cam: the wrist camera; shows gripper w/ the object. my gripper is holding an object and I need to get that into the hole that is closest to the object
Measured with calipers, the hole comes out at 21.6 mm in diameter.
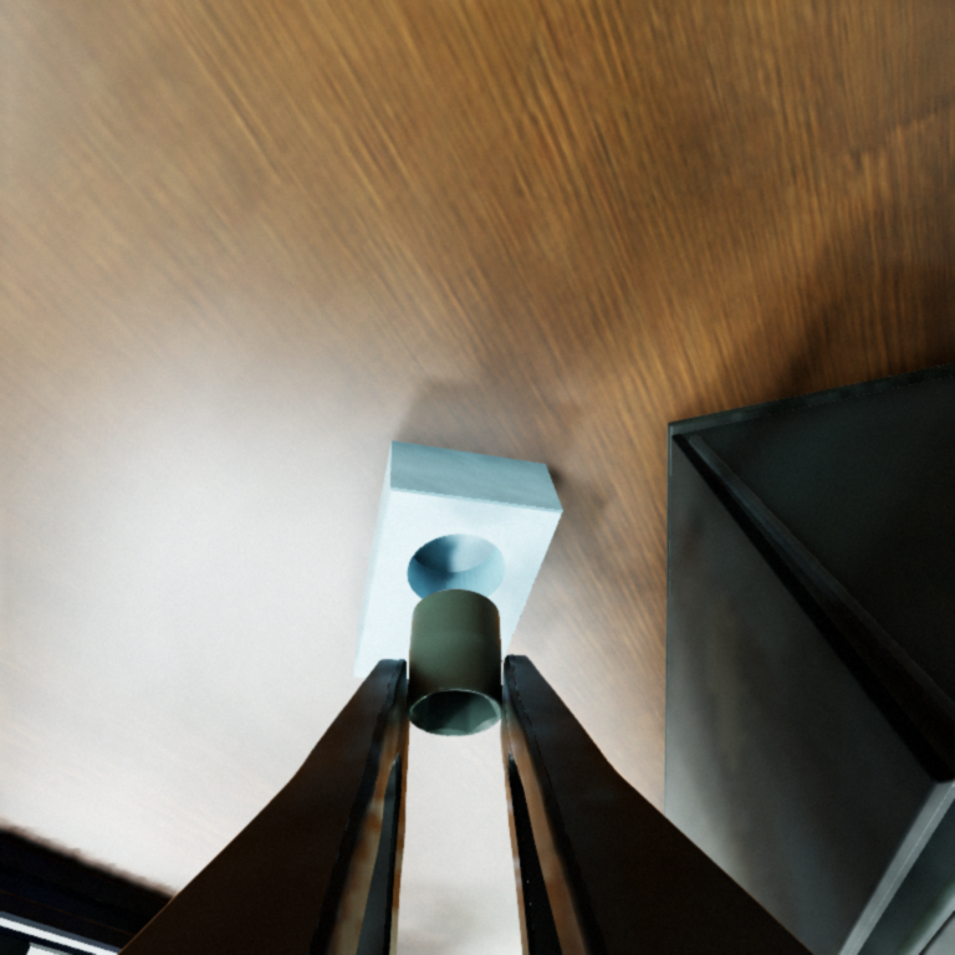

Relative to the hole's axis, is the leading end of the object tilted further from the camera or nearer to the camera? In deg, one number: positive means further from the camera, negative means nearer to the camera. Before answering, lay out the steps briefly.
Leading end at (456, 615)
10 mm back along its center line: (455, 663)
If it were straight, that would be at (460, 659)
The difference has a component of 3.2 px further from the camera
At about 3.77 px/mm, that's 3.2 / 3.77 = 0.8 mm
Its back end leans asin(0.8 / 10) = 5° that way, so its leading end points nearer to the camera
=> -5
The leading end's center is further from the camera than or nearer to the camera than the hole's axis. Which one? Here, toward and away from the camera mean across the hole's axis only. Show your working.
Leading end at (456, 615), hole at (456, 572)
Gap along the axis ≈ 17.8 mm
Pushed straight in, it lands at (449, 551)
Its miss has a component of 21.9 px nearer to the camera
Scale that way ≈ 3.48 px/mm
Offset = 21.9 / 3.48 = 6.3 mm
=> nearer
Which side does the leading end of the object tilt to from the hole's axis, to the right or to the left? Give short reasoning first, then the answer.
Leading end at (456, 615)
10 mm back along its center line: (455, 663)
If it were straight, that would be at (460, 659)
The difference has a component of 5.4 px to the left
At about 5.88 px/mm, that's 5.4 / 5.88 = 0.9 mm
Its back end leans asin(0.9 / 10) = 5° that way, so its leading end points to the right
=> right
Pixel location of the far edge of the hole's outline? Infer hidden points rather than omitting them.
(460, 606)
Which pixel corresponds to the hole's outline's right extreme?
(506, 566)
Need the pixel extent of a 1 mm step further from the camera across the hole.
3.4
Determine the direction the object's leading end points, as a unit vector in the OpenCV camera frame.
[-0.02, -0.64, 0.77]
